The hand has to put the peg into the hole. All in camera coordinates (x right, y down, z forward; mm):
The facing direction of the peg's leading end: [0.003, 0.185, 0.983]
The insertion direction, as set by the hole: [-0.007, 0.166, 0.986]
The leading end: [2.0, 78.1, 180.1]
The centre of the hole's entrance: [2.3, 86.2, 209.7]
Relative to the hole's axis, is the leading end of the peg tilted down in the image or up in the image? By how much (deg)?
1° down

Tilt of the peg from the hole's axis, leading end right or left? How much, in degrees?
1° right

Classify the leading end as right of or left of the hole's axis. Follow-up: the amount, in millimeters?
0.6 mm left

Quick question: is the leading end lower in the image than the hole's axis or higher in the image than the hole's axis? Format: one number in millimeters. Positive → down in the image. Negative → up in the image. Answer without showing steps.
-3.0
